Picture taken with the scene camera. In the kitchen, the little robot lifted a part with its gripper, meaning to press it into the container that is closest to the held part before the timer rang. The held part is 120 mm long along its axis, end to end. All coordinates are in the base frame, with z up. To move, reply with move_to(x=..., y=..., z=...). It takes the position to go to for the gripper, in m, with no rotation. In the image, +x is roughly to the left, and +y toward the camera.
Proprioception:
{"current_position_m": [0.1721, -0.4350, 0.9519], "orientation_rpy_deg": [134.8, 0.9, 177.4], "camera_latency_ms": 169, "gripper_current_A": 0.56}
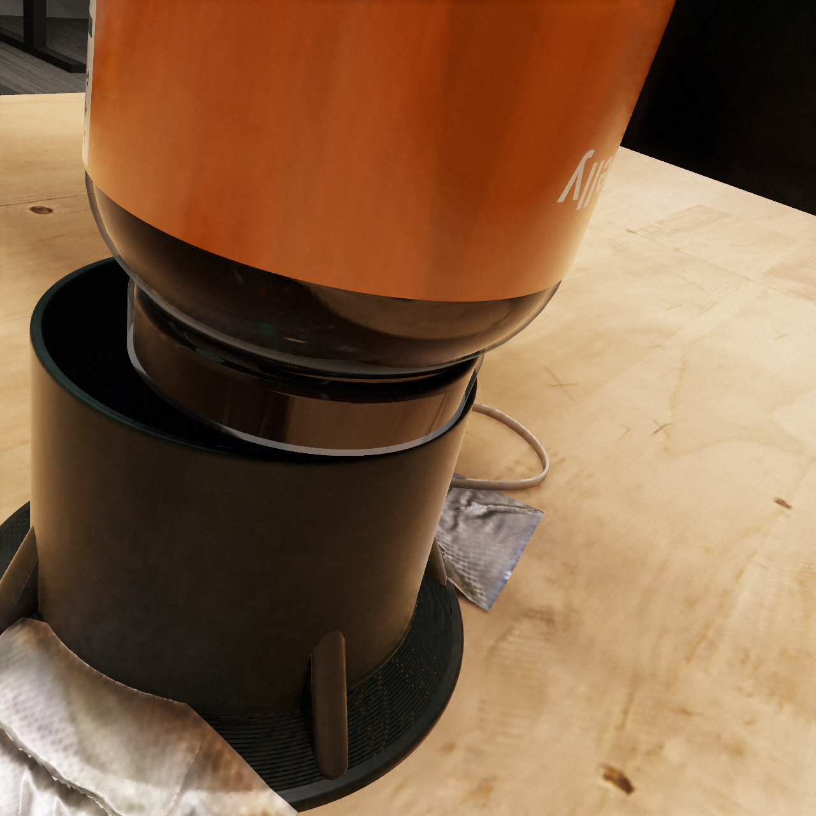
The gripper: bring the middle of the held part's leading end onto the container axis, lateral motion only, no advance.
move_to(x=0.1796, y=-0.4499, z=0.9519)

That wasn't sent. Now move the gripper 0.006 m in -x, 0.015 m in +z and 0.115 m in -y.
move_to(x=0.1661, y=-0.5500, z=0.9669)
